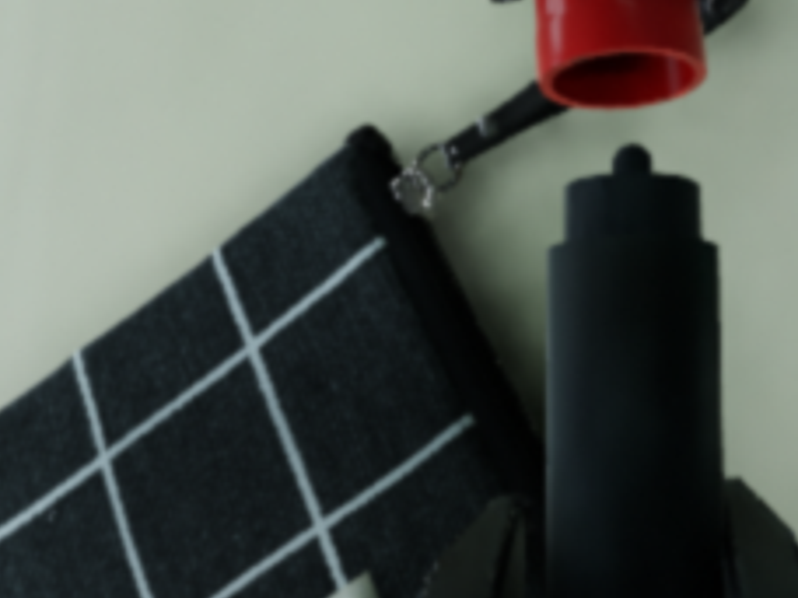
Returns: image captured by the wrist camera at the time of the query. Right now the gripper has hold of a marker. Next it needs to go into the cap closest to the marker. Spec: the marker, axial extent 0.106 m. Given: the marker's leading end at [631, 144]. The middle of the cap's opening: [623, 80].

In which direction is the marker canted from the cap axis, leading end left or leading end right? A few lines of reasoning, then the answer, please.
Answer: Leading end at [631, 144]
30 mm back along its center line: [635, 415]
If it were straight, that would be at [655, 412]
The difference has a component of 20.9 px left
At about 9.46 px/mm, that's 20.9 / 9.46 = 2.2 mm
Its tail end leans asin(2.2 / 30) = 4° that way, so its leading end points right
Answer: Right

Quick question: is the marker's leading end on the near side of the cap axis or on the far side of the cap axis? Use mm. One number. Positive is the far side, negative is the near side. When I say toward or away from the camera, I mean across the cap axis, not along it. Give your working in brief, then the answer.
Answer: Leading end at [631, 144], cap at [623, 80]
Gap along the axis ≈ 7.7 mm
Pushed straight in, it lands at [626, 80]
Its miss has a component of 0.4 px to the far side
Scale that way ≈ 3.18 px/mm
Offset = 0.4 / 3.18 = 0.1 mm
Answer: +0.1
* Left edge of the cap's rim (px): [550, 86]
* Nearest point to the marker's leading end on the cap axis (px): [629, 143]
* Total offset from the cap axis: 0.3 mm
